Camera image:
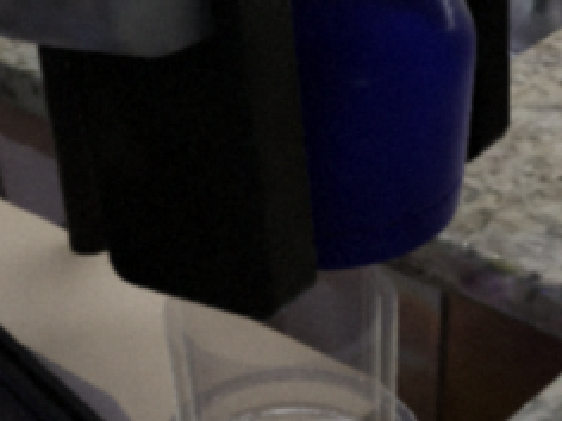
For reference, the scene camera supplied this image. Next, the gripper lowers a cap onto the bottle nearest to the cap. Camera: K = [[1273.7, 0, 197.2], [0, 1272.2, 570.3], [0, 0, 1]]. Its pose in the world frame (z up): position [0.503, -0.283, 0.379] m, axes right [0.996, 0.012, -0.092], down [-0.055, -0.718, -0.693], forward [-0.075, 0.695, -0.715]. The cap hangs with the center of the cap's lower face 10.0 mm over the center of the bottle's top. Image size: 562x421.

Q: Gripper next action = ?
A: Tilt the cap's top 4° to the left, pivoting on its lower end. Move the cap 4.0 mm to the left and 5.8 mm nearer to the camera. Then slide it straight on.

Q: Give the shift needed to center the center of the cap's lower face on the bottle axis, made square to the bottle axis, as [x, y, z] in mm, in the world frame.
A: [-4.1, -5.7, 0.0]

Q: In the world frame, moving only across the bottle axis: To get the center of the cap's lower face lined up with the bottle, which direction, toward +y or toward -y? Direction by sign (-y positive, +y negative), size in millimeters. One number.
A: +5.7

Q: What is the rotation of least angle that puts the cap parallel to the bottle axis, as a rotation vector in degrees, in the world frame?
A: [-1, -4, 0]

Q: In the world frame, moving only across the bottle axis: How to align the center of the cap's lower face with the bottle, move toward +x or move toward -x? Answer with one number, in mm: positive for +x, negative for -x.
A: -4.1
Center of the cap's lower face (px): (312, 189)
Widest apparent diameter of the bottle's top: 235 px
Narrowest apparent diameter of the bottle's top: 134 px
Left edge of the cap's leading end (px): (166, 190)
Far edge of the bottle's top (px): (277, 240)
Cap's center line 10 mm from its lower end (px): (316, 98)
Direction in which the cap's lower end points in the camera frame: [0.03, 0.68, 0.73]
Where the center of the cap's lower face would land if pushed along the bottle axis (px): (315, 271)
